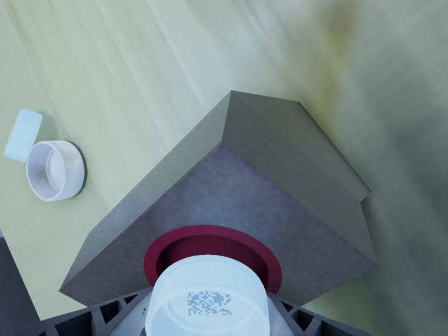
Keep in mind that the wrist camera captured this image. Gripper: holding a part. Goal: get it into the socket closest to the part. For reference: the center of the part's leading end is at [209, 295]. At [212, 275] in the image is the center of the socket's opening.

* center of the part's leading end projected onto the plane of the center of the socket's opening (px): [214, 265]

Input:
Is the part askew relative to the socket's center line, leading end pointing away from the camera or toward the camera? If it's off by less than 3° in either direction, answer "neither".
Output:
away

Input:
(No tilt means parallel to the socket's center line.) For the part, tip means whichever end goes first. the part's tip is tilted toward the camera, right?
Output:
no
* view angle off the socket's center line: 52°

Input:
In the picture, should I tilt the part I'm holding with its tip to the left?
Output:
No

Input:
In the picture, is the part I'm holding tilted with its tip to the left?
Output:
Yes
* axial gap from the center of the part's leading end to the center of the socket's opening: 11 mm
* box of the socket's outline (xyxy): [156, 234, 269, 309]

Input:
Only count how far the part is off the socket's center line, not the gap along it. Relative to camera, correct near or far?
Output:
Far

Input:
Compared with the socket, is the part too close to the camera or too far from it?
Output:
Too close
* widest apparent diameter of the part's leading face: 111 px
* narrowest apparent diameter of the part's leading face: 80 px
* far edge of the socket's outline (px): [207, 308]
